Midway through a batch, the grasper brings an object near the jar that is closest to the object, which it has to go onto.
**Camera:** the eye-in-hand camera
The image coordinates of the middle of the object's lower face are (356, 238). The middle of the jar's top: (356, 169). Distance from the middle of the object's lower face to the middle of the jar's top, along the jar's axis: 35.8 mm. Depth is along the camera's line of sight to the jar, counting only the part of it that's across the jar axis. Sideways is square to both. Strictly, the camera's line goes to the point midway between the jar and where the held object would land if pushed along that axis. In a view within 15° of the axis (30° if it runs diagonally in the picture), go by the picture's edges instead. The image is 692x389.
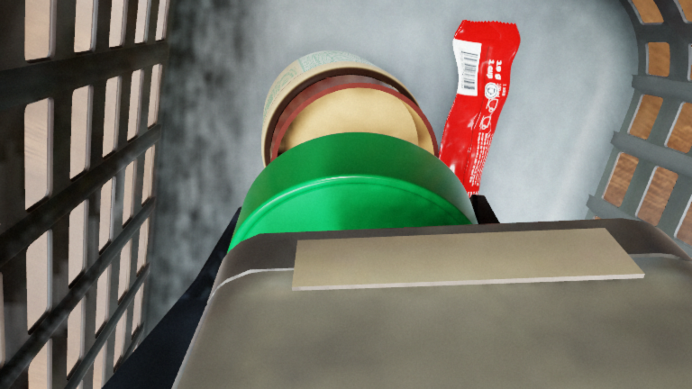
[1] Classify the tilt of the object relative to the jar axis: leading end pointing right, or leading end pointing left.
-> right
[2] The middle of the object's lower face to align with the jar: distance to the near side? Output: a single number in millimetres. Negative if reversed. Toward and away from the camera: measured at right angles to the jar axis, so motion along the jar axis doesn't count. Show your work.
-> Leading end at (356, 238), jar at (356, 169)
Gap along the axis ≈ 35.8 mm
Pushed straight on, it lands at (339, 192)
Its miss has a component of 14.8 px to the far side
Scale that way ≈ 2.66 px/mm
Offset = 14.8 / 2.66 = 5.6 mm
Answer: 5.6
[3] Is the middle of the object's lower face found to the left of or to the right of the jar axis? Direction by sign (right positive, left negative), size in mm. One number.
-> -8.8
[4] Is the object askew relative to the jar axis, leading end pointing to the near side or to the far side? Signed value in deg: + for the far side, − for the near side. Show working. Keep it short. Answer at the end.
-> Leading end at (356, 238)
10 mm back along its center line: (356, 261)
If it were straight, that would be at (362, 255)
The difference has a component of 3.3 px to the far side
At about 3.29 px/mm, that's 3.3 / 3.29 = 1.0 mm
Its rear end leans asin(1.0 / 10) = 6° that way, so its leading end points to the near side
Answer: -6
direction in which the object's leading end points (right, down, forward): [0.02, -0.53, 0.85]
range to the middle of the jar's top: 16.5 cm
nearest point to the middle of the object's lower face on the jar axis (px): (378, 209)
